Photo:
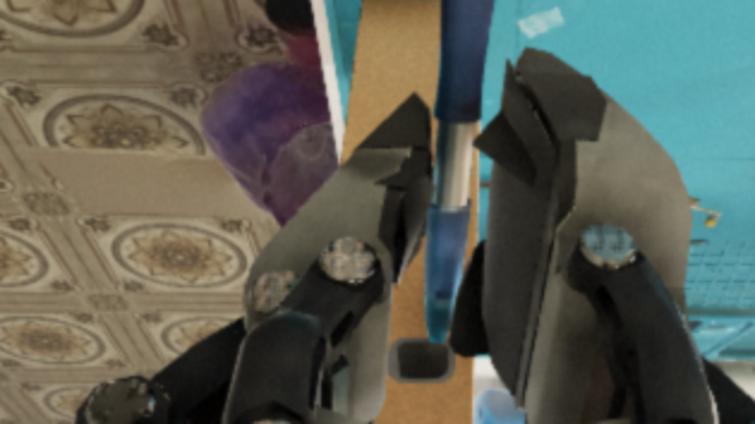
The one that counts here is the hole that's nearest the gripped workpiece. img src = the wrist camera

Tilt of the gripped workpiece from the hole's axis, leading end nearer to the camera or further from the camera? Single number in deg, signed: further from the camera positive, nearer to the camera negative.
-7
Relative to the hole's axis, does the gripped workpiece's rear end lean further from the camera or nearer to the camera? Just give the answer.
further
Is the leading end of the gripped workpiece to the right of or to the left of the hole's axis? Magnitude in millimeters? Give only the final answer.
right, 4 mm
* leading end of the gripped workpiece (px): x=437, y=340
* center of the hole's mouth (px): x=421, y=359
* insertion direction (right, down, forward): [-0.03, 0.66, 0.75]
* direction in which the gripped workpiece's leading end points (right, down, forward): [-0.09, 0.75, 0.65]
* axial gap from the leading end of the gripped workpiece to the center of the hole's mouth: 7 mm
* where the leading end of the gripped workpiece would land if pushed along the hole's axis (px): x=438, y=353
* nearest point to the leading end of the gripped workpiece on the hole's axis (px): x=420, y=346
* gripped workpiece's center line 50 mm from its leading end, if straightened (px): x=431, y=227
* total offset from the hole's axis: 4 mm
